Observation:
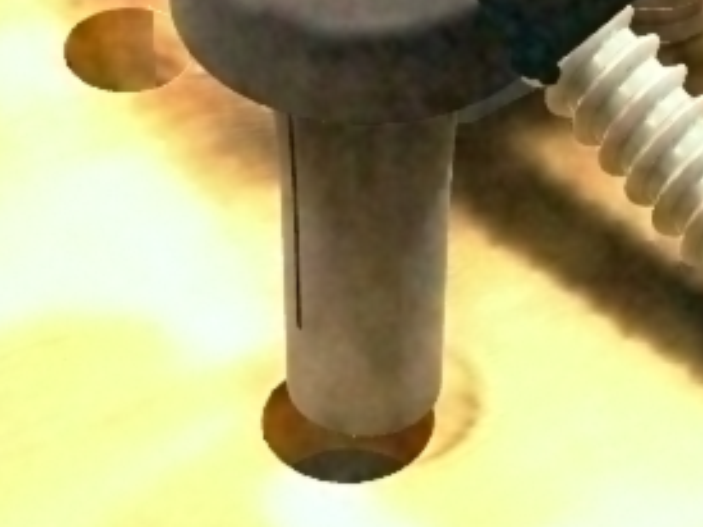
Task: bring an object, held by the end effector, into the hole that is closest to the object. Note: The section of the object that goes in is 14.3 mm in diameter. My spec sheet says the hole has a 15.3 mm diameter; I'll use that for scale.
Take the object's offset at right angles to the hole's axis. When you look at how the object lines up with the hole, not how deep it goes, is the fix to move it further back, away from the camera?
No

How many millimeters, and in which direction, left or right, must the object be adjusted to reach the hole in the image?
1.5 mm, left

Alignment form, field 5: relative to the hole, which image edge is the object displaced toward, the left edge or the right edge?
Right edge
